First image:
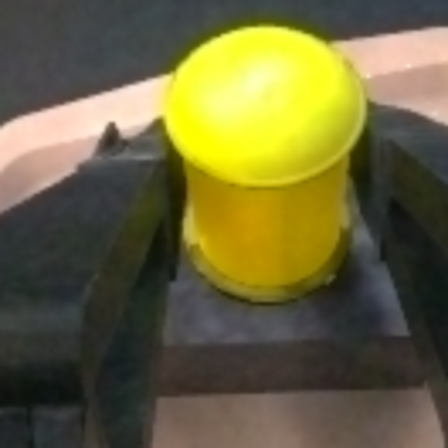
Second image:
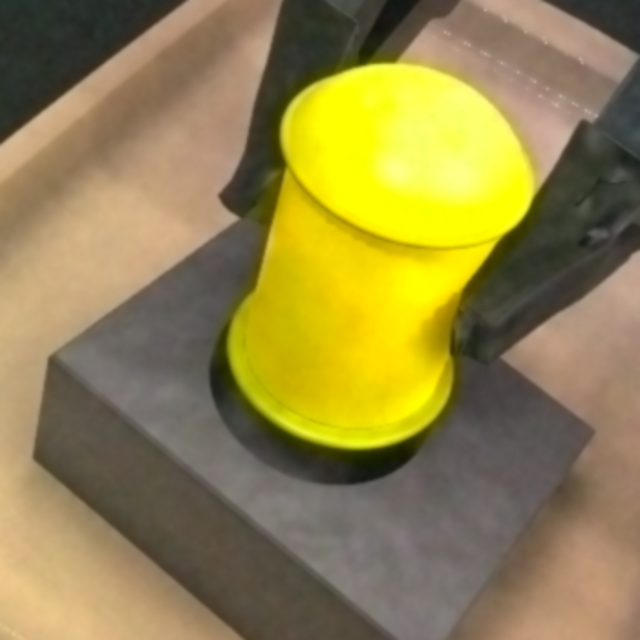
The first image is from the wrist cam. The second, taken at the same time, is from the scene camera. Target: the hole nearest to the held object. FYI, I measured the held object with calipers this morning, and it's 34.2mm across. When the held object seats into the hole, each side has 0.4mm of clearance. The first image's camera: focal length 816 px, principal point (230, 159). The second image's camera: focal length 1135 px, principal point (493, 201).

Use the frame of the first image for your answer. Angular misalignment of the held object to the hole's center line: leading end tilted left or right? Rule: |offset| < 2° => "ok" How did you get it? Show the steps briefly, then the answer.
Leading end at (267, 226)
30 mm back along its center line: (265, 140)
If it were straight, that would be at (252, 138)
The difference has a component of 12.9 px right
At about 5.71 px/mm, that's 12.9 / 5.71 = 2.3 mm
Its back end leans asin(2.3 / 30) = 4° that way, so its leading end points left
Final answer: Left
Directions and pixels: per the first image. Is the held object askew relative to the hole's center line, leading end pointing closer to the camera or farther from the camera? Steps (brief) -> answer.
If it were straight, the held object would be seen about 31° from end-on
It's seen about 30° from end-on
Its back end leans 31 - 30 = 1° closer to the camera, so its leading end points farther from the camera
Final answer: Farther
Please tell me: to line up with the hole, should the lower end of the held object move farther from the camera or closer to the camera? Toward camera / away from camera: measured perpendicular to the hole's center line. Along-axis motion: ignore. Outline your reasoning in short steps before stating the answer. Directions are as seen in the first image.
The first image: leading end at (267, 226), hole at (269, 229)
The second image: leading end at (341, 356), hole at (326, 380)
Let g be the gap along the axis, d the offset away from the first image's camera, and s the offset to the right in the first image
s ≈ -0.2 mm
In the first image it looks 0.6 mm out along the axis: 0.52 g + 0.86 d = 0.6
In the second image it looks 4.2 mm out along the axis: 0.6 g - 0.79 d + 0.14 s = 4.2
Solving: g = 4.4 mm, d = -2.0 mm
Final answer: Farther
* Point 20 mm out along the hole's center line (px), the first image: (259, 175)
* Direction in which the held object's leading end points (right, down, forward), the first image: [0.05, 0.57, 0.82]
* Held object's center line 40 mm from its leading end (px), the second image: (408, 158)
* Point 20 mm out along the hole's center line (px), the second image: (363, 300)
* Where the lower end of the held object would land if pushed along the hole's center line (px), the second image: (334, 373)
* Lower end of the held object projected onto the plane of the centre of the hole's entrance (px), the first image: (269, 237)
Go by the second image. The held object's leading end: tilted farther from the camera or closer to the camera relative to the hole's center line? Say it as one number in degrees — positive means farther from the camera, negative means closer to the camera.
-3
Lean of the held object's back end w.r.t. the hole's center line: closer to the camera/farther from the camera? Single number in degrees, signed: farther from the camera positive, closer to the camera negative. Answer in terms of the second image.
3
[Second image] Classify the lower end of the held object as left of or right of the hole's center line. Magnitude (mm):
Right, 0.6 mm
